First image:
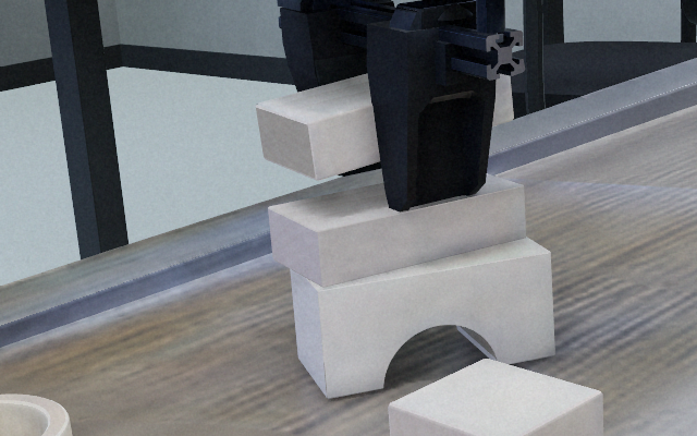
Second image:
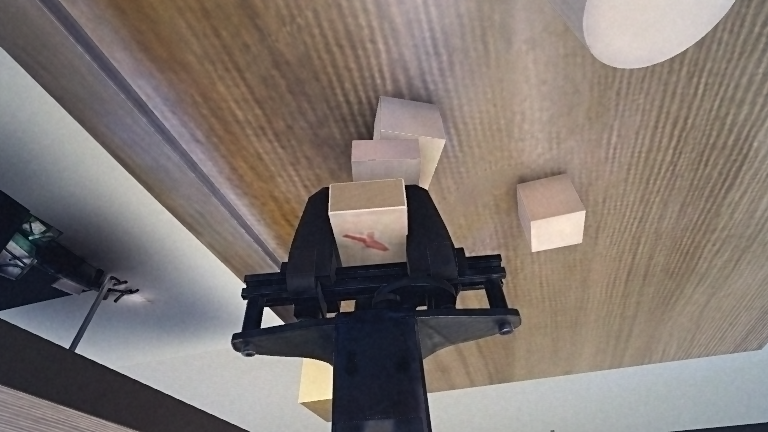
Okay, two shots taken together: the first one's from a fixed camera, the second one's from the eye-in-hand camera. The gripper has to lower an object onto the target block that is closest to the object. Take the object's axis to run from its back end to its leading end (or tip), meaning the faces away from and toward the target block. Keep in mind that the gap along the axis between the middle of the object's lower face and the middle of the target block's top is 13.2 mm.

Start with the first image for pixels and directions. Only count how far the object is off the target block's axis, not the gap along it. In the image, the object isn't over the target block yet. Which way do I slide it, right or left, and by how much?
Right, 0.6 mm

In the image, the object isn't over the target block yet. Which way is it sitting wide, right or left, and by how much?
Left, 0.6 mm

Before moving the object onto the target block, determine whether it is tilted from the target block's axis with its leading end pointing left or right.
Right

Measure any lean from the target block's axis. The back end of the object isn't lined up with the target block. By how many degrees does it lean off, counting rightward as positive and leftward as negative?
-3°

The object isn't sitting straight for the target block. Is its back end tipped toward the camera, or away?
Toward

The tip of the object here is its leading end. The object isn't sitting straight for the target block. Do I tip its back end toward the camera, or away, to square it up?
Away

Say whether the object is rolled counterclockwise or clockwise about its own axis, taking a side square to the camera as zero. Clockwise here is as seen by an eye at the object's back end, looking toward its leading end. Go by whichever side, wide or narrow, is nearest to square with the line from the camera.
Counterclockwise

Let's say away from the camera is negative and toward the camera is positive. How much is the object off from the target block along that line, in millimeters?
-7.1 mm

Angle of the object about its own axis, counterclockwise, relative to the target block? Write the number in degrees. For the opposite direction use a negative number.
3
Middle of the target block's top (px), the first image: (396, 195)
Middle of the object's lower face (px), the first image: (389, 140)
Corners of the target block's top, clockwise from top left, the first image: (265, 206), (463, 164), (526, 184), (317, 231)
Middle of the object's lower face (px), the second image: (372, 227)
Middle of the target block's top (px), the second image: (386, 210)
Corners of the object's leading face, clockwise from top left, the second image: (329, 183), (403, 177), (406, 261), (349, 265)
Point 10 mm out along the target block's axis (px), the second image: (387, 225)
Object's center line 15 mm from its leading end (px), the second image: (374, 255)
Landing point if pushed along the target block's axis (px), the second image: (372, 206)
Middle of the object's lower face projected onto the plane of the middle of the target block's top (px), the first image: (393, 188)

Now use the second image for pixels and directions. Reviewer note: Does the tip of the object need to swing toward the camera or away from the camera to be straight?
The tip needs to swing 4° away from the camera.
